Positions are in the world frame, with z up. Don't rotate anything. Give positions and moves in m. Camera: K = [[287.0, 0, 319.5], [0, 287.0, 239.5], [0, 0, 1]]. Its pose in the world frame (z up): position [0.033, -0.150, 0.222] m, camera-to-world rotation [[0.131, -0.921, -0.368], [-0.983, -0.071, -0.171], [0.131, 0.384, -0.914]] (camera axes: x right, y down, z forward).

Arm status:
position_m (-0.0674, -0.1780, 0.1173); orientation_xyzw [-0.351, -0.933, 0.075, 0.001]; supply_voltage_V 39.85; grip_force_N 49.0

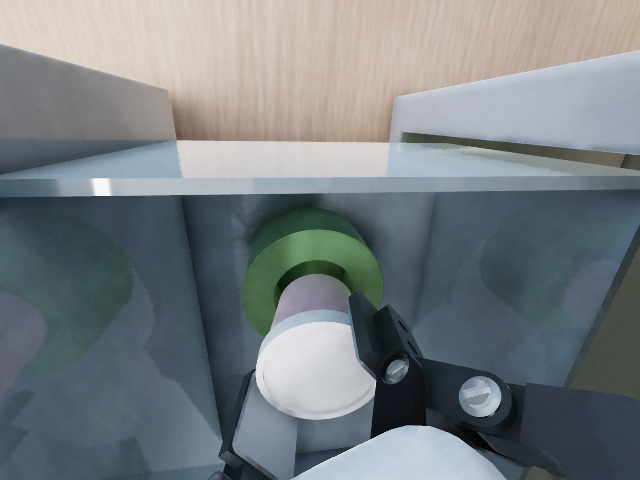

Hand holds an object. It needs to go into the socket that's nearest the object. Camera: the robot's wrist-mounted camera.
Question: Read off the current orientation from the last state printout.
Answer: [-0.351, -0.933, 0.075, 0.001]

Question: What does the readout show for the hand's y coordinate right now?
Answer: -0.1780
